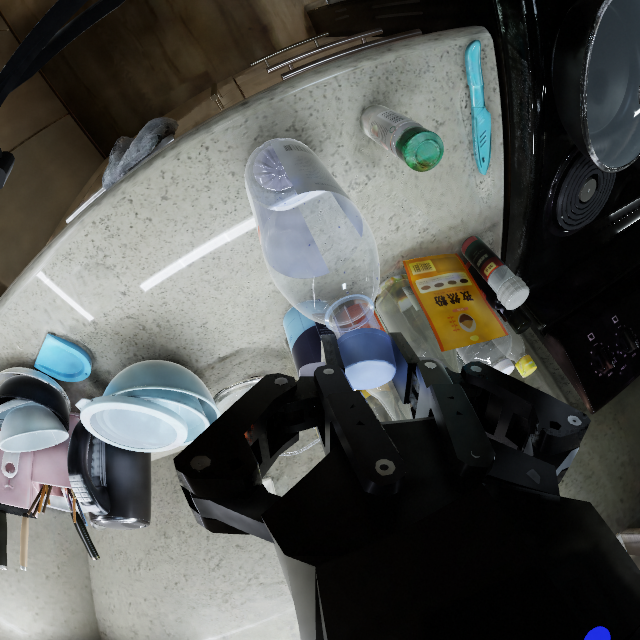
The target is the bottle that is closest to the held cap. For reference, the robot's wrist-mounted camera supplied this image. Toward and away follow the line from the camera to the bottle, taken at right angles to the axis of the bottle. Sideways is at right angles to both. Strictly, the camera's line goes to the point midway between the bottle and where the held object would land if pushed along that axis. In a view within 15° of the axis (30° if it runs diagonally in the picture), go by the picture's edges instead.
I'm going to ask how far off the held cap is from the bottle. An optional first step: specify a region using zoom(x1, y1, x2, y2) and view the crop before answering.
zoom(300, 280, 420, 400)
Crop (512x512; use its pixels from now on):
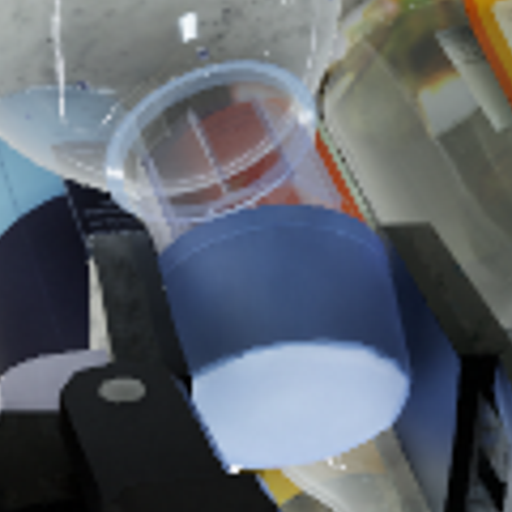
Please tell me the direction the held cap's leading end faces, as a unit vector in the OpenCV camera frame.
[-0.05, -0.76, 0.65]
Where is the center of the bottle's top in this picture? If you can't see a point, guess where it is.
[256, 242]
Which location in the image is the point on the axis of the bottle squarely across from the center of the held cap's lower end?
[283, 300]
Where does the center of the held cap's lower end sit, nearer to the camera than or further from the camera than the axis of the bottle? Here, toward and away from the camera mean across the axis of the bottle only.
nearer
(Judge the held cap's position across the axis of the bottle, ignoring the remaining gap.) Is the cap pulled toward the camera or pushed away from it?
pulled
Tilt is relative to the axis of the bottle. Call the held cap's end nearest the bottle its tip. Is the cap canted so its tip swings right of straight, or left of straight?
Right
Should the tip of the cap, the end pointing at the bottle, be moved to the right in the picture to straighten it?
No
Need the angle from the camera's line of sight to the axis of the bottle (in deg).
56 degrees
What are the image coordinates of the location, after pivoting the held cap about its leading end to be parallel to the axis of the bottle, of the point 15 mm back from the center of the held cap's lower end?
[311, 379]
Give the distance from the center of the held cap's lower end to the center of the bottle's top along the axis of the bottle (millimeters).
9.7 mm
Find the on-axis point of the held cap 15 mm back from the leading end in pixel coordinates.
[283, 384]
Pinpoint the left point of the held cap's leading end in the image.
[150, 310]
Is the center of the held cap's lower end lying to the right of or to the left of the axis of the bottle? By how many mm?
left, 0.8 mm
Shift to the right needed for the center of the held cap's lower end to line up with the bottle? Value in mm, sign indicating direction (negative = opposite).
0.8
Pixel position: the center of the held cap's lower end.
[267, 280]
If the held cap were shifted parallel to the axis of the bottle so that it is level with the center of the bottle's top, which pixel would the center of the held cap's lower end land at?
[240, 221]
